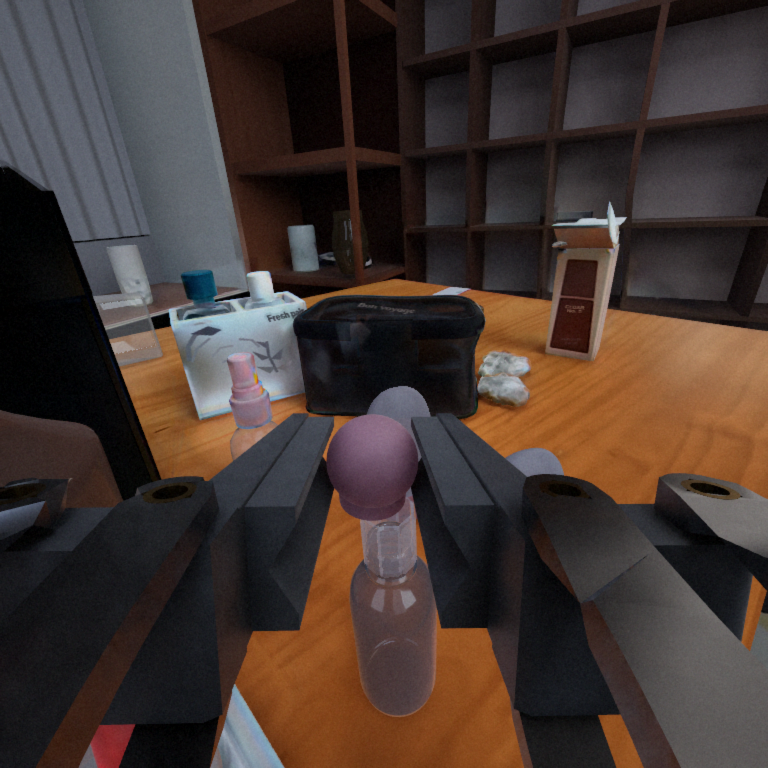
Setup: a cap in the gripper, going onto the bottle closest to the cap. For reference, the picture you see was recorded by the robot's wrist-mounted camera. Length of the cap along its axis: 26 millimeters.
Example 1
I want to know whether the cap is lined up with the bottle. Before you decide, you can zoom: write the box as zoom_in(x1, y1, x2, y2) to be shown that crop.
zoom_in(240, 330, 510, 600)
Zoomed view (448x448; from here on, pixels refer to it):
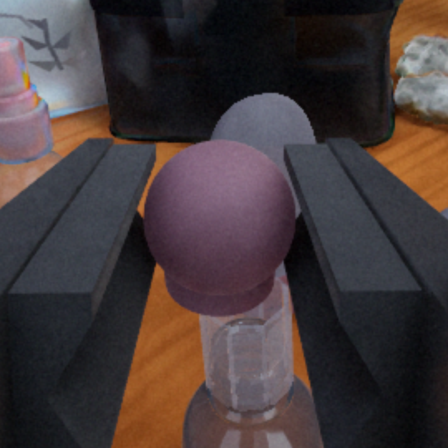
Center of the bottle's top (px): (244, 296)
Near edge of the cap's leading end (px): (221, 317)
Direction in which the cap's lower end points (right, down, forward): [-0.01, 0.91, 0.41]
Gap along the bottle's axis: 11.3 mm
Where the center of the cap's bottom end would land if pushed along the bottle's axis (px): (223, 325)

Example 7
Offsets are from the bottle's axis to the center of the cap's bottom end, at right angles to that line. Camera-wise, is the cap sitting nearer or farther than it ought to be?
nearer

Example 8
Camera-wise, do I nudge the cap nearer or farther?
farther

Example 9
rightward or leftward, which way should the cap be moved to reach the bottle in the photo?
rightward
